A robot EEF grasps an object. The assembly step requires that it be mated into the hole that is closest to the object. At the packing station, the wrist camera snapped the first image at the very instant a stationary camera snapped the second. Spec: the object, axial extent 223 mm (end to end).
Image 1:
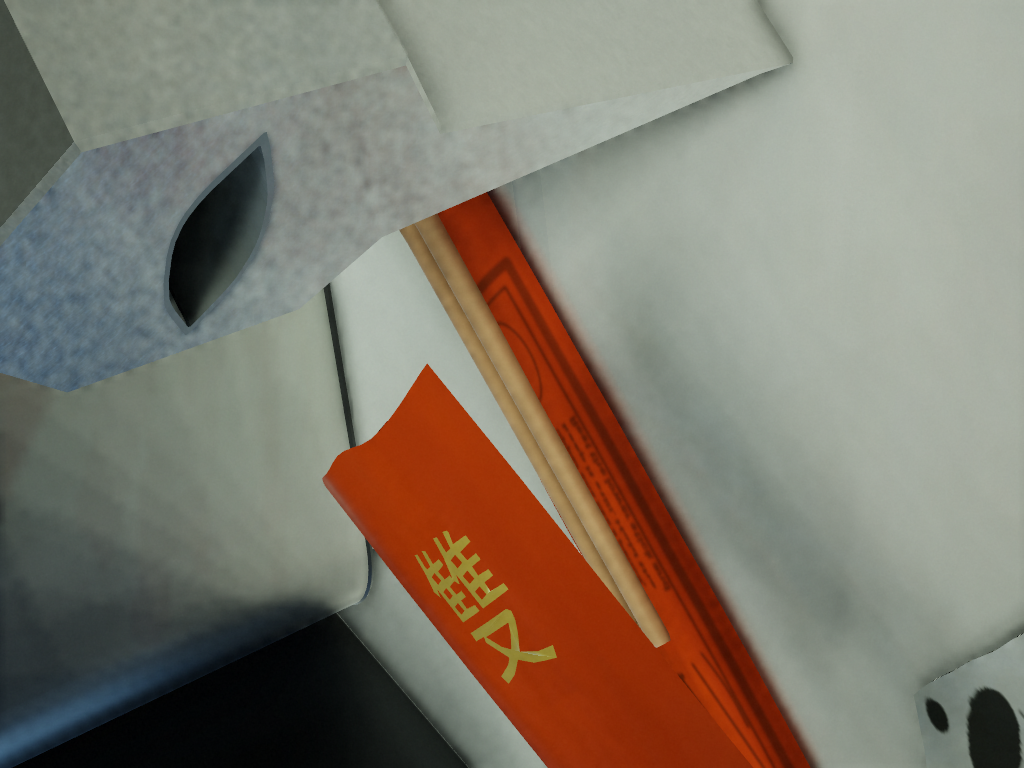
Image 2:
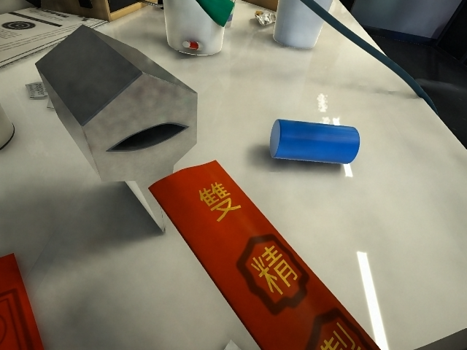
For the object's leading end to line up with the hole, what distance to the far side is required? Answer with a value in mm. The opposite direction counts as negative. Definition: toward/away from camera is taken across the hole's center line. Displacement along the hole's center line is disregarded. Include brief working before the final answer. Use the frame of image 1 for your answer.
Image 1: leading end at (363, 427), hole at (215, 249)
Image 2: leading end at (183, 171), hole at (151, 136)
Let g be the gap along the axis, d the offset away from image 1's camera, and s the offset to the right in image 1
s ≈ 3.9 mm
In image 1 it looks 17.0 mm out along the axis: 0.92 g + 0.38 d - 0.01 s = 17.0
In image 2 it looks -0.4 mm across the axis (right is positive): -0.99 d - 0.15 s = -0.4
Solving: g = 18.6 mm, d = -0.2 mm
Answer: 0.2

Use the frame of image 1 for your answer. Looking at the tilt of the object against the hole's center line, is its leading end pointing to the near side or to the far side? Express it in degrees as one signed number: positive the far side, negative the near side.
-4

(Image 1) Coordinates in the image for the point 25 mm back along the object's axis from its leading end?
(569, 683)

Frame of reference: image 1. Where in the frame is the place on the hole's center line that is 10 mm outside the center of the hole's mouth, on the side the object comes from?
(270, 356)

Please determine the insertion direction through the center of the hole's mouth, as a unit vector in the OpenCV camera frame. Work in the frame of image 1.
[-0.48, -0.86, 0.18]

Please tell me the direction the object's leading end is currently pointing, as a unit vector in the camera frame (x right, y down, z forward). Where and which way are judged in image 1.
[-0.63, -0.77, 0.09]

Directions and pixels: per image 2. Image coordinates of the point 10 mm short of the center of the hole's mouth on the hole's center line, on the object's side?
(166, 151)

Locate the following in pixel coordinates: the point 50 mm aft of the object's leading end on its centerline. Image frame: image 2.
(284, 299)

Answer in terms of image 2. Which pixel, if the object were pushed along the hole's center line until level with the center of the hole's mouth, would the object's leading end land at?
(156, 143)

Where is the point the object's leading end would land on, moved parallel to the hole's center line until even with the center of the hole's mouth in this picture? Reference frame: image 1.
(259, 227)
